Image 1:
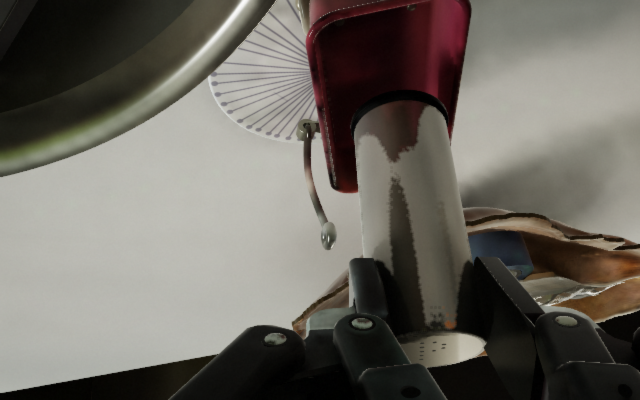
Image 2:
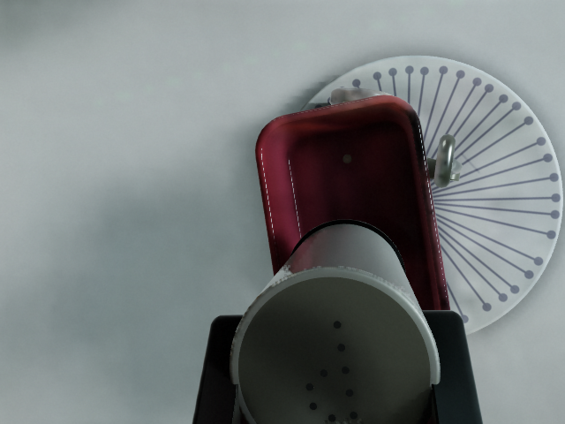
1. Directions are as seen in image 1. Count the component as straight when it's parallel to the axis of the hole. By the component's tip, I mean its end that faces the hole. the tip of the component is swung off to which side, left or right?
right

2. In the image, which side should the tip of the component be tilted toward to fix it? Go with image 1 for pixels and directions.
Left

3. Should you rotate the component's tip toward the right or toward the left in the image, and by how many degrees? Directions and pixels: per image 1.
Toward the left, 7°

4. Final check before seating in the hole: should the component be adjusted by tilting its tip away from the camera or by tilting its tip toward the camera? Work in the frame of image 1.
It should be adjusted by tilting its tip 5° toward the camera.

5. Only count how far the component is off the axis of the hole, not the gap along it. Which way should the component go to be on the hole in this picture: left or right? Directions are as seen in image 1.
left

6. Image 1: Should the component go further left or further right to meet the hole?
left
